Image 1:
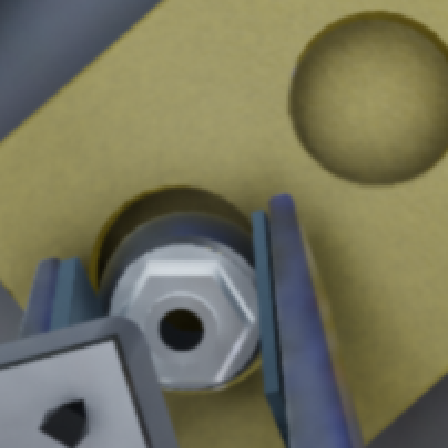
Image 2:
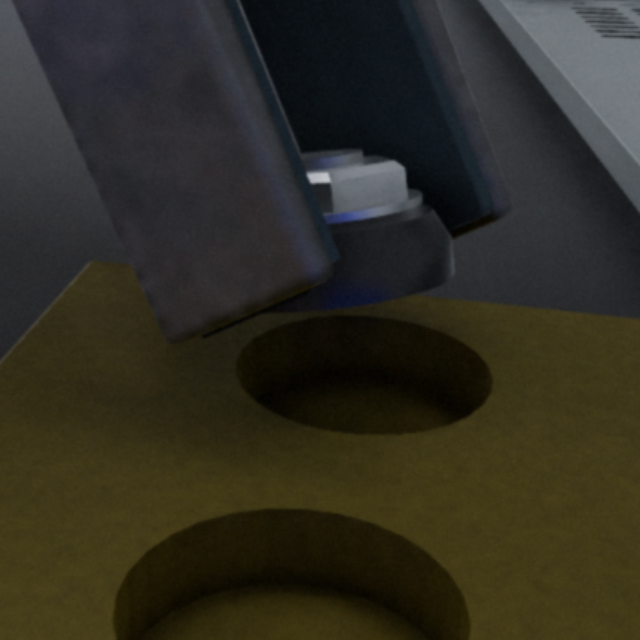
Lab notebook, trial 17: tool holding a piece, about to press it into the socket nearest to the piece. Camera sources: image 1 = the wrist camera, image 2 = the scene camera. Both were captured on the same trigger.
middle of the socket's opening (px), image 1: (177, 273)
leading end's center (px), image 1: (191, 298)

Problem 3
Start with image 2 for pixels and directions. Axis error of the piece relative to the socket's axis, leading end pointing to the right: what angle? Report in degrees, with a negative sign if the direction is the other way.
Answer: +9.1

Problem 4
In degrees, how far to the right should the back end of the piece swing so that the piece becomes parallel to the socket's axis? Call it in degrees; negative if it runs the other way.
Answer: +9.1
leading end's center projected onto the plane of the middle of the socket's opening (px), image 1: (196, 295)
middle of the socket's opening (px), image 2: (363, 369)

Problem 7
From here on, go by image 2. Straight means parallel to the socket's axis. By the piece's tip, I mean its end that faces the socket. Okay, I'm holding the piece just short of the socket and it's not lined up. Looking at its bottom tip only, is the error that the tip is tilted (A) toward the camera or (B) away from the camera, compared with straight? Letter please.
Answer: A

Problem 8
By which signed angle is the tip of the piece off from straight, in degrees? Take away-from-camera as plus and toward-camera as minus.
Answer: -13.0°
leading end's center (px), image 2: (326, 284)

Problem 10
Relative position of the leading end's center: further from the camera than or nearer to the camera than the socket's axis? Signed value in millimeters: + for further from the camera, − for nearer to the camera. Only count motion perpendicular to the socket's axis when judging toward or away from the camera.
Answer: +0.6

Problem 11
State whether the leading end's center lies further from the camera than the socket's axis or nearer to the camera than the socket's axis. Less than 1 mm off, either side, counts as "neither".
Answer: neither
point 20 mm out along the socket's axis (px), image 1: (165, 277)
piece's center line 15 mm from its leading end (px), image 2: (312, 156)
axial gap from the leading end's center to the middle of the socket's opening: 10.5 mm
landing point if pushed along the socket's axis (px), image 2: (322, 365)
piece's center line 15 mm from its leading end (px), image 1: (181, 330)

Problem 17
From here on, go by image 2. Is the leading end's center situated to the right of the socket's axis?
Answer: no

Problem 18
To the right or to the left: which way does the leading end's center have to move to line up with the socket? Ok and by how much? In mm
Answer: right, 5.0 mm

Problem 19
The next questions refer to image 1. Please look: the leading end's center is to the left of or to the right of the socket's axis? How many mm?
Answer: right, 3.4 mm

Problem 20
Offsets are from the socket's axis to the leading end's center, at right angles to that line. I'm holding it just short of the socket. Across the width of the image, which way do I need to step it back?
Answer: To the left.

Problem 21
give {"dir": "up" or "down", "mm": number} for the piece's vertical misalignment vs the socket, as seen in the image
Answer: {"dir": "down", "mm": 3.7}
